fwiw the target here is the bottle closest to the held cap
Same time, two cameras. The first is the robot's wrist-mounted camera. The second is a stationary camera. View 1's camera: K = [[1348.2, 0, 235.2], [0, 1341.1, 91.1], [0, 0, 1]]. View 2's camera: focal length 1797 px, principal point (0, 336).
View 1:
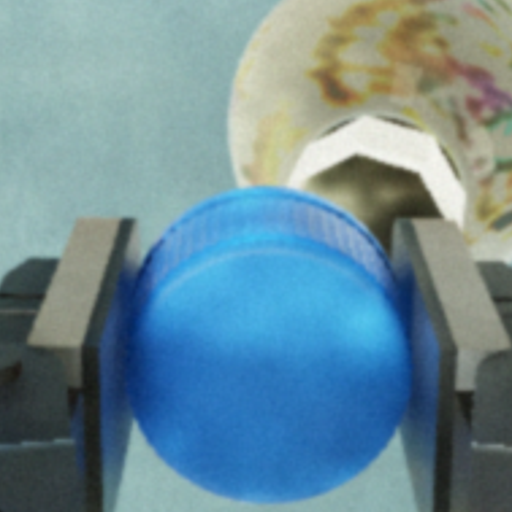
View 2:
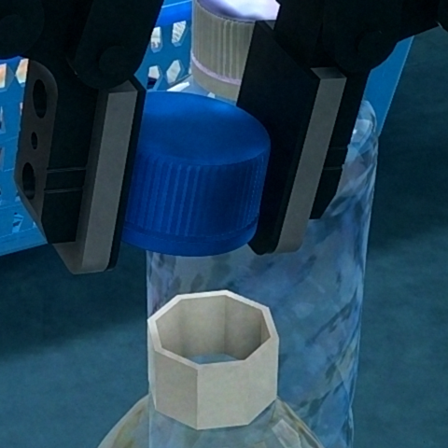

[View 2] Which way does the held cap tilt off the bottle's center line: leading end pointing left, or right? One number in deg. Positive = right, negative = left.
-9
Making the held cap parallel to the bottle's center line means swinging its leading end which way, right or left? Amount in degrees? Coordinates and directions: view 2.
Right, 9 deg
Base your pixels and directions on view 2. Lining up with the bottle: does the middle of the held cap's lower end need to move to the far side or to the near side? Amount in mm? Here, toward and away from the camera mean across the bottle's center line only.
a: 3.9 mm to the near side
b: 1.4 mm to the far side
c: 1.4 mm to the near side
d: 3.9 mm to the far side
d
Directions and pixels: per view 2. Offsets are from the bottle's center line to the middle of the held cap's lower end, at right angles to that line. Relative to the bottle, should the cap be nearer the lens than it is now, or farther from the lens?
Farther
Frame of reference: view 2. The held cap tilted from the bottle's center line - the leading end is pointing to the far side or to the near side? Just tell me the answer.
Near side
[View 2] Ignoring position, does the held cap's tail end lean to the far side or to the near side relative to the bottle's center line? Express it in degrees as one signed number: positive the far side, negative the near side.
6
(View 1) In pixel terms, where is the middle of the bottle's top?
(365, 233)
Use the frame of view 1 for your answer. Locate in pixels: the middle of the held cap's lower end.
(265, 313)
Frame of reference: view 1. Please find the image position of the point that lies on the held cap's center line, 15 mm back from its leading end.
(268, 365)
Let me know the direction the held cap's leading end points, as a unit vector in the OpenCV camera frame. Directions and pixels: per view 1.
[0.00, -0.20, 0.98]
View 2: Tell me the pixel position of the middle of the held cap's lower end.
(171, 214)
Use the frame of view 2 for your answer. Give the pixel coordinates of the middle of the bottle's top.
(212, 328)
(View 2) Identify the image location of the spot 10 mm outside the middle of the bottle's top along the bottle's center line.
(212, 286)
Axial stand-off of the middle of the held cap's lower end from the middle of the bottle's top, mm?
28.8 mm
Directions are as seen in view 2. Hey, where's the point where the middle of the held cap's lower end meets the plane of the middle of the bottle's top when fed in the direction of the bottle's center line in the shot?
(172, 341)
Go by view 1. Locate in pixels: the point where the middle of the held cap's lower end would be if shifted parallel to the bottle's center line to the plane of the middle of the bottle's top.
(302, 232)
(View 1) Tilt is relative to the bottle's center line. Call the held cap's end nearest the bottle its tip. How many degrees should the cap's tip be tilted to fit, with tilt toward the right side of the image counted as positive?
10°
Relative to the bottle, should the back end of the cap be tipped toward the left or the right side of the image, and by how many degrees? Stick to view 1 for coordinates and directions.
Toward the left side, 10 degrees
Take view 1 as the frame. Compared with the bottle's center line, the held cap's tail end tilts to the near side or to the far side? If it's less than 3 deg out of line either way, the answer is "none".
Near side
